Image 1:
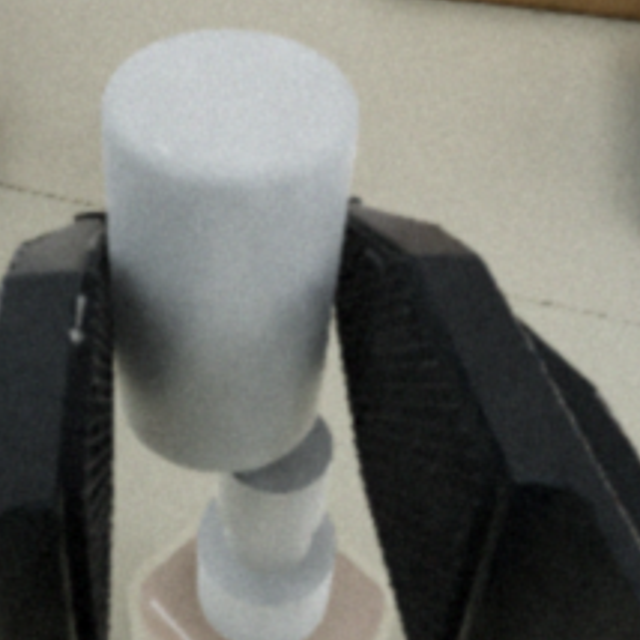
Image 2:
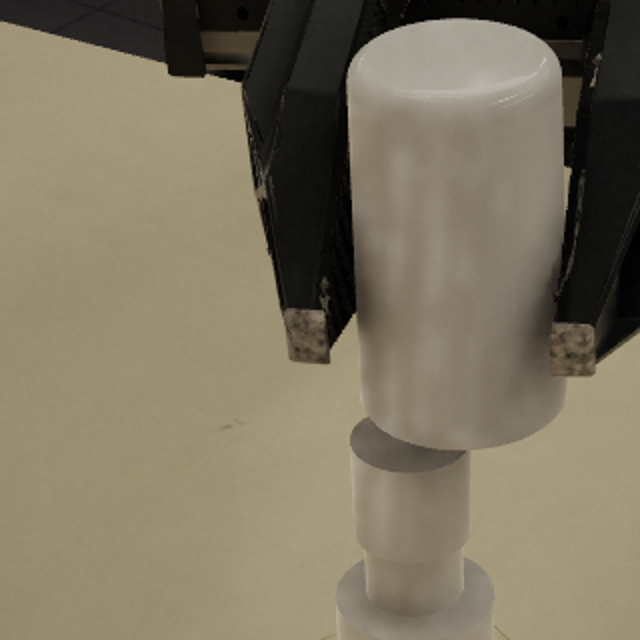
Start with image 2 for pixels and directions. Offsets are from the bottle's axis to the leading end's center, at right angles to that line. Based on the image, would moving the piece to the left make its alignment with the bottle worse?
No

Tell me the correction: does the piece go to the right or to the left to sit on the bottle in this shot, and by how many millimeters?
To the left, 6.4 millimeters

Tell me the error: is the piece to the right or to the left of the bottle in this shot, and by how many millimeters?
To the right, 6.4 millimeters

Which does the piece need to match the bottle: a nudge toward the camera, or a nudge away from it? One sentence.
It needs a nudge away from the camera.

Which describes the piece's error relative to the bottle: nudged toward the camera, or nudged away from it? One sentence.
It's nudged toward the camera.

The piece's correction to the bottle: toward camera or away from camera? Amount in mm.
Away from camera, 3.5 mm.
